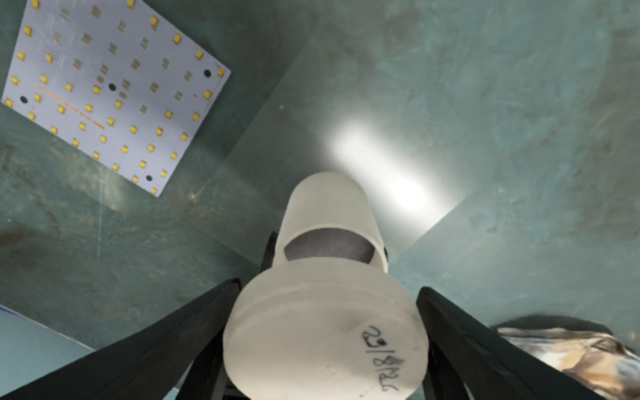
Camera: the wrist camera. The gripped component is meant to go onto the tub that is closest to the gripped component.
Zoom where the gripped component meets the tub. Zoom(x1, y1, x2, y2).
zoom(130, 70, 460, 400)
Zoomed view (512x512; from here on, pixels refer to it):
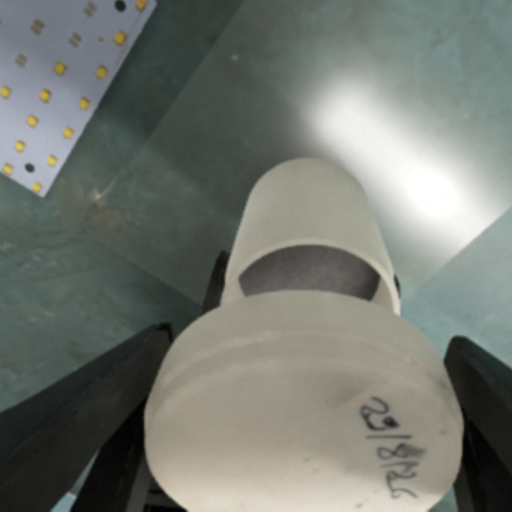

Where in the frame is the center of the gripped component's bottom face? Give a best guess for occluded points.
[302, 395]

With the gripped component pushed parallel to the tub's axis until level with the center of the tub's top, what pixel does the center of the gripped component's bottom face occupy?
[302, 304]

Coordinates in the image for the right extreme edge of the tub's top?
[400, 316]

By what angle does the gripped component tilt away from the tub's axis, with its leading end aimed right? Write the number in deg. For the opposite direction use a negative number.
1

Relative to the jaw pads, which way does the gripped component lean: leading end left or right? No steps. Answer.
Left

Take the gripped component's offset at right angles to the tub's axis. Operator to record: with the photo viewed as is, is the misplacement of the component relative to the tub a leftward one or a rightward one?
Leftward

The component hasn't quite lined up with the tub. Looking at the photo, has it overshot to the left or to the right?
It has overshot to the left.

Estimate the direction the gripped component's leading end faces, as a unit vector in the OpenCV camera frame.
[0.03, -0.49, 0.87]

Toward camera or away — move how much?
4.5 mm away from the camera.

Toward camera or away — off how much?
4.5 mm toward the camera.

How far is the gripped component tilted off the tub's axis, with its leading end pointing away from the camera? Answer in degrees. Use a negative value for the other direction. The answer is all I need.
-5

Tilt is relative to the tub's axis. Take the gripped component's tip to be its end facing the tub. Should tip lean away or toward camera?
away

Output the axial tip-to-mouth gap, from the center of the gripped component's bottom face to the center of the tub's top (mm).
31.9 mm

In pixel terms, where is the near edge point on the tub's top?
[309, 237]

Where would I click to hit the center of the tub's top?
[310, 316]
